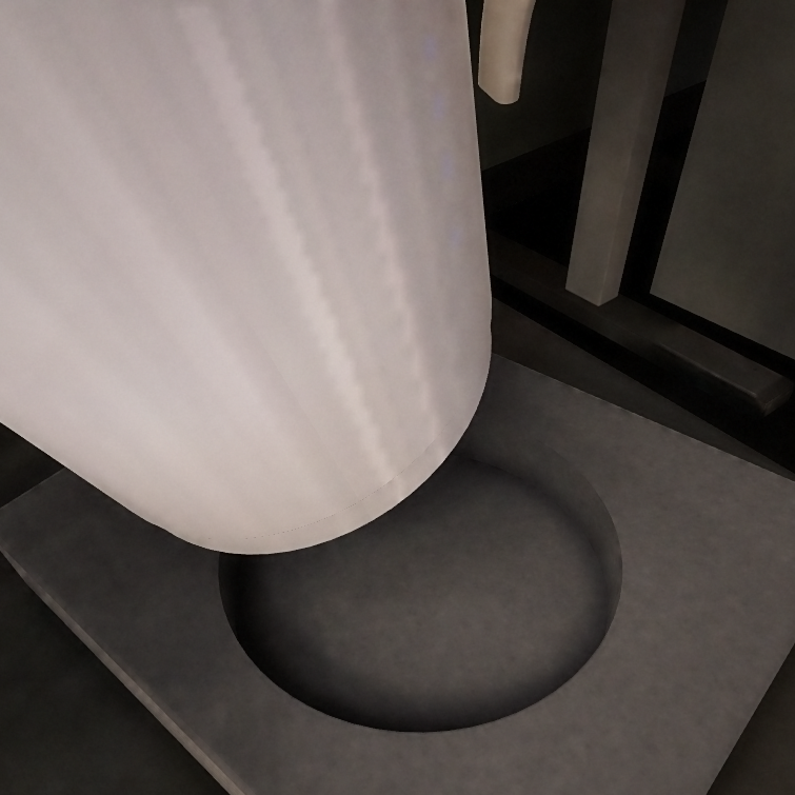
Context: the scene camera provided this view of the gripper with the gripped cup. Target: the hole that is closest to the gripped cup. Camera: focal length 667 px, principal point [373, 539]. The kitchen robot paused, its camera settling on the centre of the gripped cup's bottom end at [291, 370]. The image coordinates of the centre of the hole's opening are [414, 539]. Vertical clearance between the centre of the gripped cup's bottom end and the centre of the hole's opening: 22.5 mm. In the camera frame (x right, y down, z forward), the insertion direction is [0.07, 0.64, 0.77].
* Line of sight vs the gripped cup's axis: 46.2°
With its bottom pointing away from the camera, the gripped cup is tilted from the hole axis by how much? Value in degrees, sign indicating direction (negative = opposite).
12.0
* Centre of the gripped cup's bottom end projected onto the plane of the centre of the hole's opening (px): [311, 471]
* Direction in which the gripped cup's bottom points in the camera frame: [0.28, 0.42, 0.86]
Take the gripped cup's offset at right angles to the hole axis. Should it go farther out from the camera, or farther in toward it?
Farther in toward the camera, 19.2 mm.
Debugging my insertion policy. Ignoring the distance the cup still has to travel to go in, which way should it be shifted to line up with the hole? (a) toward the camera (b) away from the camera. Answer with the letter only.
a
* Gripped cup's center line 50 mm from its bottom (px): [86, 34]
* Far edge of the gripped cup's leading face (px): [273, 239]
